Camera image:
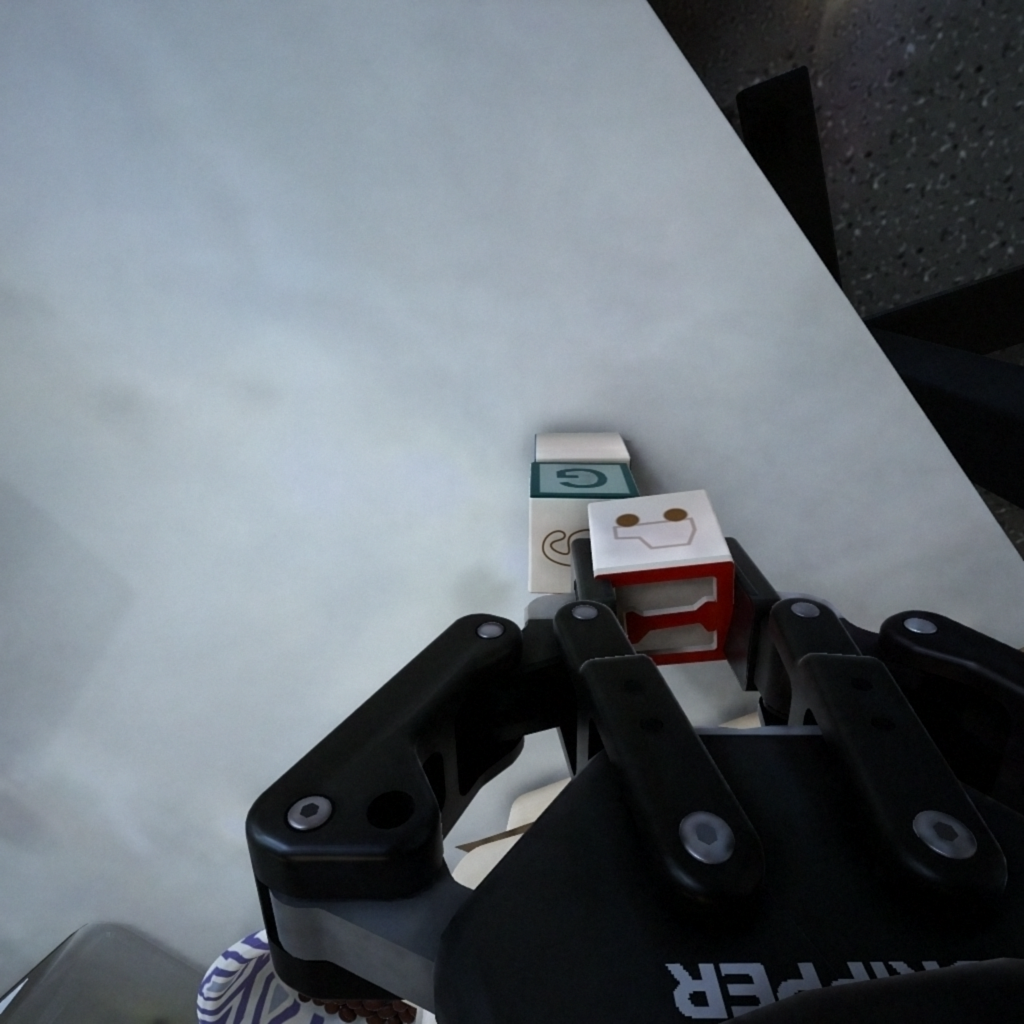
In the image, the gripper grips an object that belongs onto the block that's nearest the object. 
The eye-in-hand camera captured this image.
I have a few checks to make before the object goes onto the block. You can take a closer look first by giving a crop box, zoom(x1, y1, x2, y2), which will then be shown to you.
zoom(450, 370, 840, 760)
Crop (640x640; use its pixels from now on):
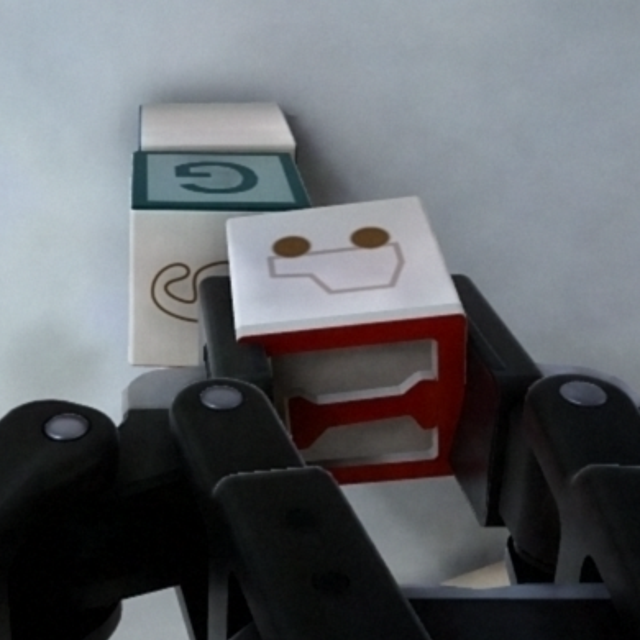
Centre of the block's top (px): (218, 291)
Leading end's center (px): (327, 281)
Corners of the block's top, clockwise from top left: (129, 206), (316, 208), (303, 372), (127, 369)
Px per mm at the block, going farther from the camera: 5.4
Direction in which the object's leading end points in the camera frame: [0.05, -0.55, 0.83]
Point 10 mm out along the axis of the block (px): (222, 319)
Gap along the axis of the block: 3.6 mm
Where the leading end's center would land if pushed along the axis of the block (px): (324, 272)
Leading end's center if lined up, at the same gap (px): (220, 301)
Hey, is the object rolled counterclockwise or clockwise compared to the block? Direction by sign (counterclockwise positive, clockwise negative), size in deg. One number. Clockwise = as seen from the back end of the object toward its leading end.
+9
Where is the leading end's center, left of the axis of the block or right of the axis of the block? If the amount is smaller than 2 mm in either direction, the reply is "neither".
Right
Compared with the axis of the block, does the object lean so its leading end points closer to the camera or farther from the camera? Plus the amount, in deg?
10° closer
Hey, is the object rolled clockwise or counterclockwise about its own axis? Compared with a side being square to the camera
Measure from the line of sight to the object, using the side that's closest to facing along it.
Clockwise
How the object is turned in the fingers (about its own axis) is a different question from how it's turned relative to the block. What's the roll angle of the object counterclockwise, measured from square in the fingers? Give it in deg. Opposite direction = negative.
+9
